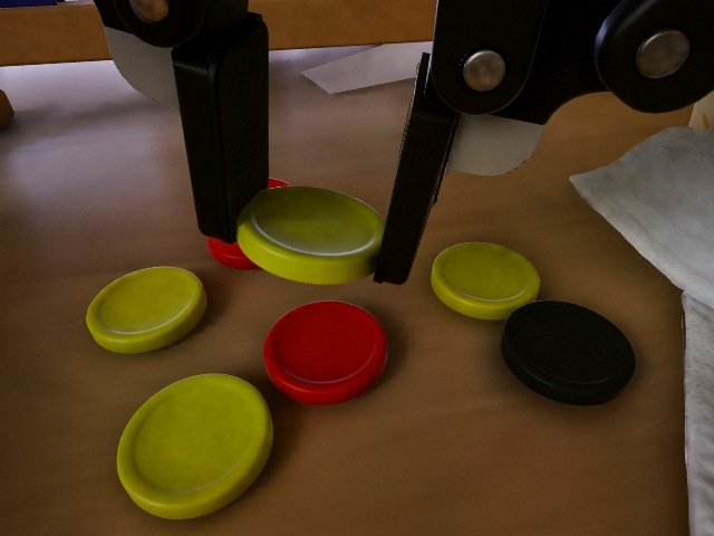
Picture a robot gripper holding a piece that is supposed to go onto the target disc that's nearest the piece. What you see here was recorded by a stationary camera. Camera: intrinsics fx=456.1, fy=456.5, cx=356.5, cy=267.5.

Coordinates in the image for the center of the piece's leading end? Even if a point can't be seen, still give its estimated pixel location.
(312, 241)

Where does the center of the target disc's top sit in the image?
(325, 340)

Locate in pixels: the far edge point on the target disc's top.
(321, 299)

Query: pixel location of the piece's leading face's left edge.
(236, 234)

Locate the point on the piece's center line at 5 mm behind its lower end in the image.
(316, 221)

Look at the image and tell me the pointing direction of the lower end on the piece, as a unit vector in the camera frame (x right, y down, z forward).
[-0.18, 0.81, 0.55]

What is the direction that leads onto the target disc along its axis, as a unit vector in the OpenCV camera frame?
[0.02, 0.78, 0.62]

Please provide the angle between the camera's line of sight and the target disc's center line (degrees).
42.7°

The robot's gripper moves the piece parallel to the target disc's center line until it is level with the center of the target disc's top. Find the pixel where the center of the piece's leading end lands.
(322, 341)

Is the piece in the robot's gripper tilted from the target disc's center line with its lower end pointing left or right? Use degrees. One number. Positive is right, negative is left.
-12.0

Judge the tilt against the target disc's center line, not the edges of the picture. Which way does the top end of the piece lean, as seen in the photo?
Right

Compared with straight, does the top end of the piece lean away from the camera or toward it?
away

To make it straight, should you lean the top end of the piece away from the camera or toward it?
toward

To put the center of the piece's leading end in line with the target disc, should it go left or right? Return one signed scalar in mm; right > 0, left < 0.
1
